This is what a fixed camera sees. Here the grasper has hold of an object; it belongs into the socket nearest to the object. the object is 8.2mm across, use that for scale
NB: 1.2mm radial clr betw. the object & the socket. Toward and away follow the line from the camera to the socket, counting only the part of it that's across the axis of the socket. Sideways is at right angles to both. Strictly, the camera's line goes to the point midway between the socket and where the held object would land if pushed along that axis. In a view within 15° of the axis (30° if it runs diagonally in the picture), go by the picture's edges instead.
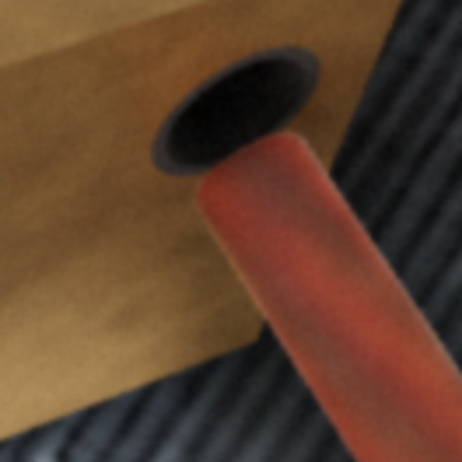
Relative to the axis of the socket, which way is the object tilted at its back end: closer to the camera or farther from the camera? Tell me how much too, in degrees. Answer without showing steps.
7° farther
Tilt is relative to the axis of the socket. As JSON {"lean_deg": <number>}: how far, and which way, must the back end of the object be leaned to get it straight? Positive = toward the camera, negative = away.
{"lean_deg": 7}
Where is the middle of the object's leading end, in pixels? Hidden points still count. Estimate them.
(245,167)
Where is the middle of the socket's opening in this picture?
(236,113)
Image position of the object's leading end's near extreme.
(233,151)
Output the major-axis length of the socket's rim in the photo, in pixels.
162
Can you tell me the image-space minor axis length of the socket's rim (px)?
71
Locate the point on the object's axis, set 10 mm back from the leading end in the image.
(329,295)
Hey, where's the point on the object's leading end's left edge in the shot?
(191,201)
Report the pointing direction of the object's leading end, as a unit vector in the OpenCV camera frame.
[-0.44, -0.78, 0.45]
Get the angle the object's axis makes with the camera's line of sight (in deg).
72
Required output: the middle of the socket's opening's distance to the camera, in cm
14.7 cm
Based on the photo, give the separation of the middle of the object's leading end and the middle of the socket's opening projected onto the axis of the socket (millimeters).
4
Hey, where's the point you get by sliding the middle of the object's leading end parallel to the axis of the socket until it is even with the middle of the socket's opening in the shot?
(216,126)
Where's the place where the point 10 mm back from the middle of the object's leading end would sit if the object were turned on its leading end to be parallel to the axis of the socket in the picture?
(329,288)
